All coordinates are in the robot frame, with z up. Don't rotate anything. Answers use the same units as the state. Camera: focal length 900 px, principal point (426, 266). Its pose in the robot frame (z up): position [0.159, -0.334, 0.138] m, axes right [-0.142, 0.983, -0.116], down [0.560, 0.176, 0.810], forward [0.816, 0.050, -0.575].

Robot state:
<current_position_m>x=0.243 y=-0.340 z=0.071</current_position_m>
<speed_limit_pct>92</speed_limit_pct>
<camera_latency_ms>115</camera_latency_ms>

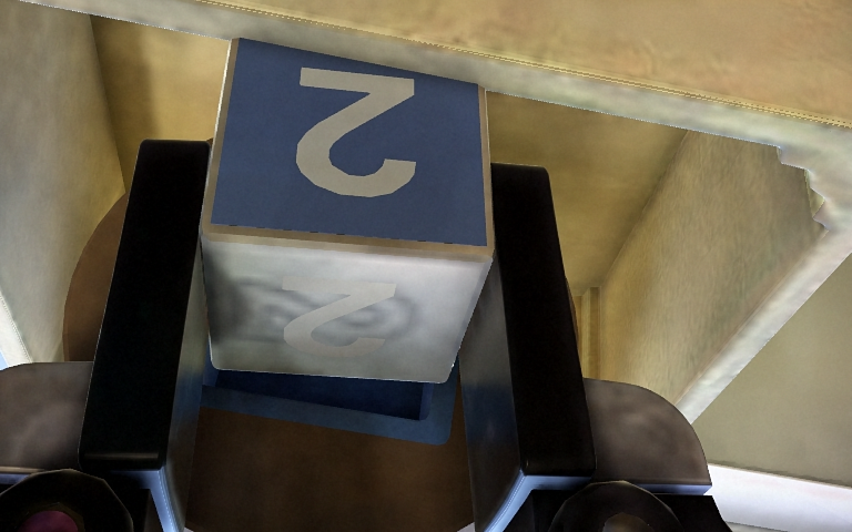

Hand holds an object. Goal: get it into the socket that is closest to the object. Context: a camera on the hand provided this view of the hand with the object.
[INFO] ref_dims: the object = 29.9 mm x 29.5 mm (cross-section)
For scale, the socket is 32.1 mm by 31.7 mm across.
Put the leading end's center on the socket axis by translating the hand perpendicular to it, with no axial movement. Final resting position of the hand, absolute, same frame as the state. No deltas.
x=0.243 y=-0.341 z=0.069

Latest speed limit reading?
92%

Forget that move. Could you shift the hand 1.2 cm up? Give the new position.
x=0.243 y=-0.340 z=0.083
